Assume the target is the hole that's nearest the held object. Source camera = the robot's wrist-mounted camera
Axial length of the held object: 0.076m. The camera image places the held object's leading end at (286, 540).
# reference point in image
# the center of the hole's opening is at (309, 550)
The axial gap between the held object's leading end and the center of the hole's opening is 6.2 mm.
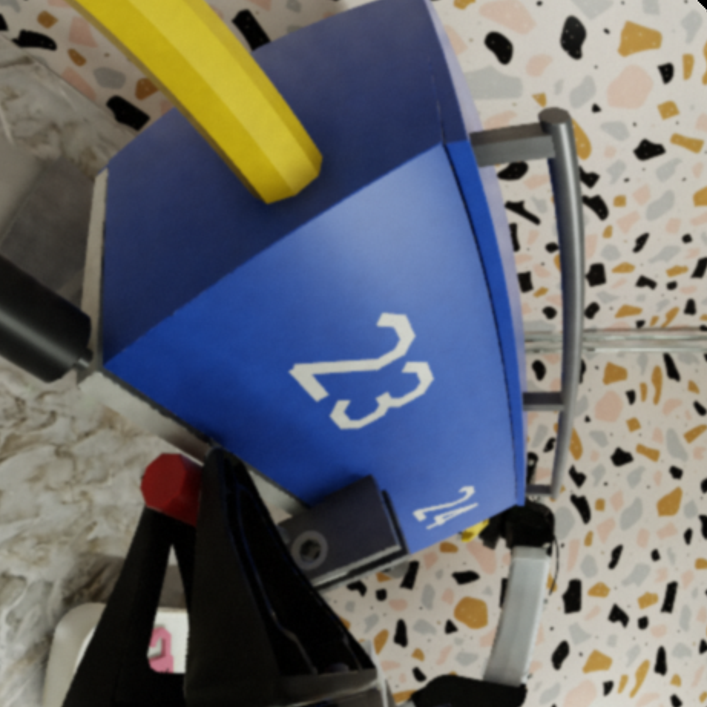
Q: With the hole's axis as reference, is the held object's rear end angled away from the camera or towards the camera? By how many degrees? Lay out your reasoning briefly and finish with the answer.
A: If it were straight, the held object would be seen about 31° from end-on
It's seen about 29° from end-on
Its rear end leans 31 - 29 = 2° towards the camera, so its leading end points away from the camera
Answer: 2 degrees towards
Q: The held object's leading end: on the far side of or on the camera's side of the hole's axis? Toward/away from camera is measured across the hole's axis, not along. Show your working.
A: Leading end at (286, 540), hole at (309, 550)
Gap along the axis ≈ 6.2 mm
Pushed straight in, it lands at (293, 543)
Its miss has a component of 17.1 px away from the camera
Scale that way ≈ 2.14 px/mm
Offset = 17.1 / 2.14 = 8.0 mm
Answer: far side
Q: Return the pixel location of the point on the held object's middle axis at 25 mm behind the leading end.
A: (255, 525)
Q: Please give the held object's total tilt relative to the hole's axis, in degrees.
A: 1
